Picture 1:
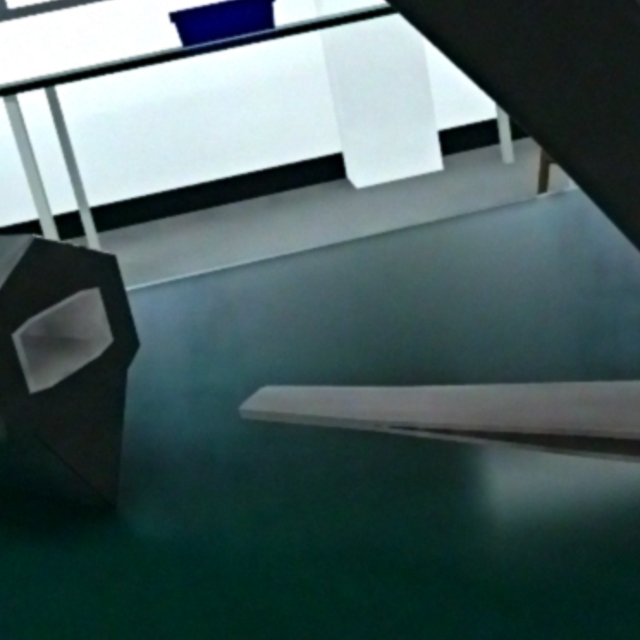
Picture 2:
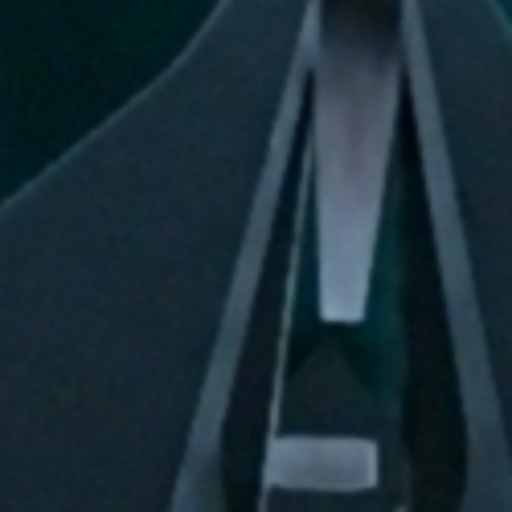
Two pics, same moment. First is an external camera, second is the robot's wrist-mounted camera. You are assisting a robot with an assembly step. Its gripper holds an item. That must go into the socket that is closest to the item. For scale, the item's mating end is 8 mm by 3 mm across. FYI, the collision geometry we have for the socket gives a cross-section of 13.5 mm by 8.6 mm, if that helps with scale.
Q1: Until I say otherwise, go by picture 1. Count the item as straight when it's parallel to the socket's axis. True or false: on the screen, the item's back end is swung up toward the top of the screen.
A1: True

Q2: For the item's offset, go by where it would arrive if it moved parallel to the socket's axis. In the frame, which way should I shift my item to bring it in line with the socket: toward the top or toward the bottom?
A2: top

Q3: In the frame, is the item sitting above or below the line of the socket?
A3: Below

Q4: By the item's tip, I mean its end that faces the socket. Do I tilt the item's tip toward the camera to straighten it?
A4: Yes.

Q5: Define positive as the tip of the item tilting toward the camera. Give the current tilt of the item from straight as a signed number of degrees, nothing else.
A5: -5

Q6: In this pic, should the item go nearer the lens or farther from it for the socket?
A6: Farther

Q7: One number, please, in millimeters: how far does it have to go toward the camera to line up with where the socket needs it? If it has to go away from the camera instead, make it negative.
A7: -1 mm
